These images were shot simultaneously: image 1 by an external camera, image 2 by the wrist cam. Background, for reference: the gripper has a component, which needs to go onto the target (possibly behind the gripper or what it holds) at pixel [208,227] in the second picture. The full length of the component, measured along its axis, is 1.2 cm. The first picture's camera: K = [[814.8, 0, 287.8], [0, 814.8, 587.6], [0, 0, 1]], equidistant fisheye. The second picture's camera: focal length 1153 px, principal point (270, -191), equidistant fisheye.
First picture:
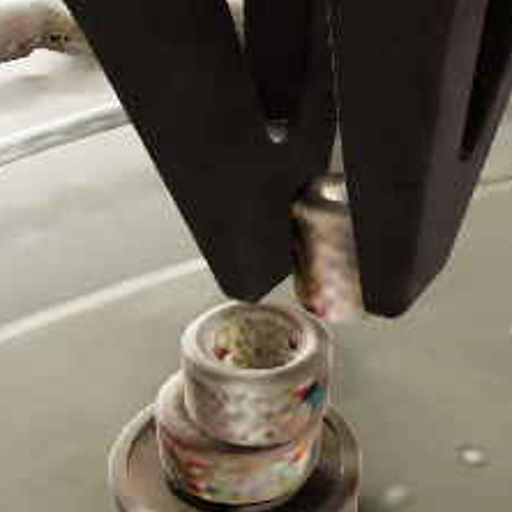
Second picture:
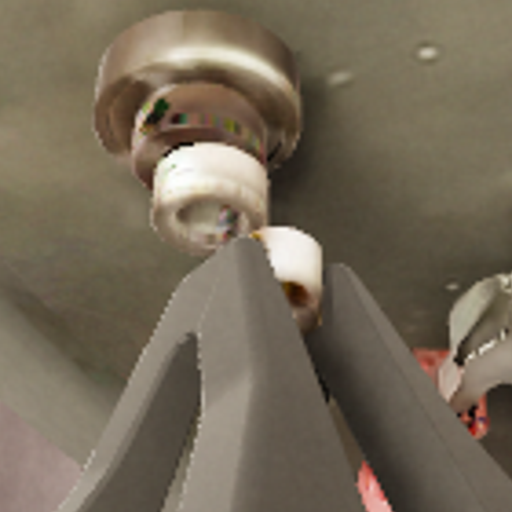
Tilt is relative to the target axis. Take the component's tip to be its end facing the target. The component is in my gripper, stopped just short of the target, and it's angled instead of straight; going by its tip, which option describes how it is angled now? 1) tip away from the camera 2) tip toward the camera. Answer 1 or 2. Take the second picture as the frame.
1
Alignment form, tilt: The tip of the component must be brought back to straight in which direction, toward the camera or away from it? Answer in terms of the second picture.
The tip must be brought back 3° toward the camera.
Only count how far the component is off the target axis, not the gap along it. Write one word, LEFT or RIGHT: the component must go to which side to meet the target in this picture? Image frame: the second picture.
LEFT
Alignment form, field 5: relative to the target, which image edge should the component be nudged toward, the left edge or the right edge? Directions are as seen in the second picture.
Left edge
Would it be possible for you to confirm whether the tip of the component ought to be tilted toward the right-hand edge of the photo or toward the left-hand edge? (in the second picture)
It ought to be tilted toward the left-hand edge.
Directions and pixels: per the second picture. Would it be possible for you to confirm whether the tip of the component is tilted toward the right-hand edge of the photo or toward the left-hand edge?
It is tilted toward the right-hand edge.
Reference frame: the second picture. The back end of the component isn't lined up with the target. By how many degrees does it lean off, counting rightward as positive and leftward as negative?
-3°
